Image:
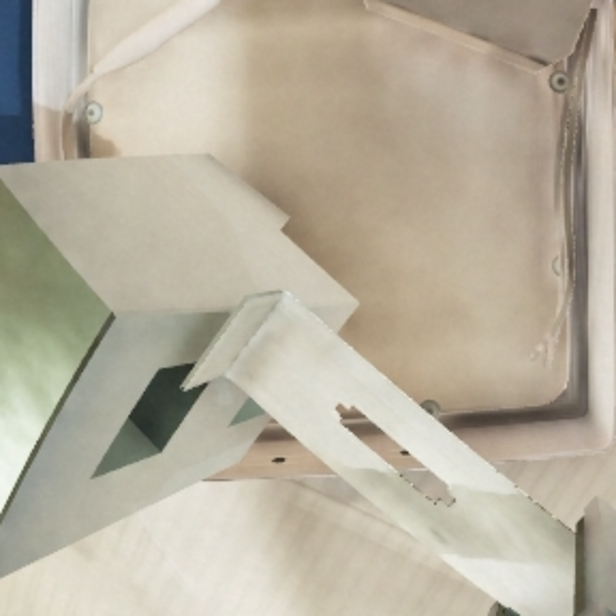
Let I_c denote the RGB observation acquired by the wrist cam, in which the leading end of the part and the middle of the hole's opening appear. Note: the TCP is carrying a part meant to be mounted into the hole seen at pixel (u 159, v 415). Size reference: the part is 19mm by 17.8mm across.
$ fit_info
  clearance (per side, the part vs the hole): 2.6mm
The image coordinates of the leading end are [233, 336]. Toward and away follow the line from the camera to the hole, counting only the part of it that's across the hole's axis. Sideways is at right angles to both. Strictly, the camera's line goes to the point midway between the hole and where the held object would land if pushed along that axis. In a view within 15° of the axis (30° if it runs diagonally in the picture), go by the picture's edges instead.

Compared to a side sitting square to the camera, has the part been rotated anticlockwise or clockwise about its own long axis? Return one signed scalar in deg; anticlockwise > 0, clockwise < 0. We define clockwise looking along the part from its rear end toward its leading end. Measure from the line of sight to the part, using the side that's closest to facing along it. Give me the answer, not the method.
+21.1
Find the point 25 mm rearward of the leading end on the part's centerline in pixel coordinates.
[347, 438]
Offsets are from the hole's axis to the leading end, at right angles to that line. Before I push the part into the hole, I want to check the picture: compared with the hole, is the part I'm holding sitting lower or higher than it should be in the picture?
higher
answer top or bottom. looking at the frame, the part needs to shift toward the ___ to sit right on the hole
bottom
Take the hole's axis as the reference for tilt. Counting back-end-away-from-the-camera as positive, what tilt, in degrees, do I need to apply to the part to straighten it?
-4.5 degrees
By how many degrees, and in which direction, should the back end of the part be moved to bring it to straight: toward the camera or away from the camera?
4.5°, toward the camera
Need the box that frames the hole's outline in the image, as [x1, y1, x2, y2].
[89, 356, 227, 480]
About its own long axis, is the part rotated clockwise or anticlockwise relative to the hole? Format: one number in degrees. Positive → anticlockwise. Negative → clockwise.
+0.5
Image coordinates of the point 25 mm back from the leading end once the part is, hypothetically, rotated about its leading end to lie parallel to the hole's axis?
[344, 440]
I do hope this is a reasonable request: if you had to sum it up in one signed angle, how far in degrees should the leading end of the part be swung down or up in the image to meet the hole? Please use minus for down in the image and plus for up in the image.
+1.6°
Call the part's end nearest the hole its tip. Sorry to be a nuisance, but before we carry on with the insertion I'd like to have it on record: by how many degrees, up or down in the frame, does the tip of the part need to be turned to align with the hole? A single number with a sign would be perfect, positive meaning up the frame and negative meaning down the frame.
+1.6°
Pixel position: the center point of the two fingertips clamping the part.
[566, 575]
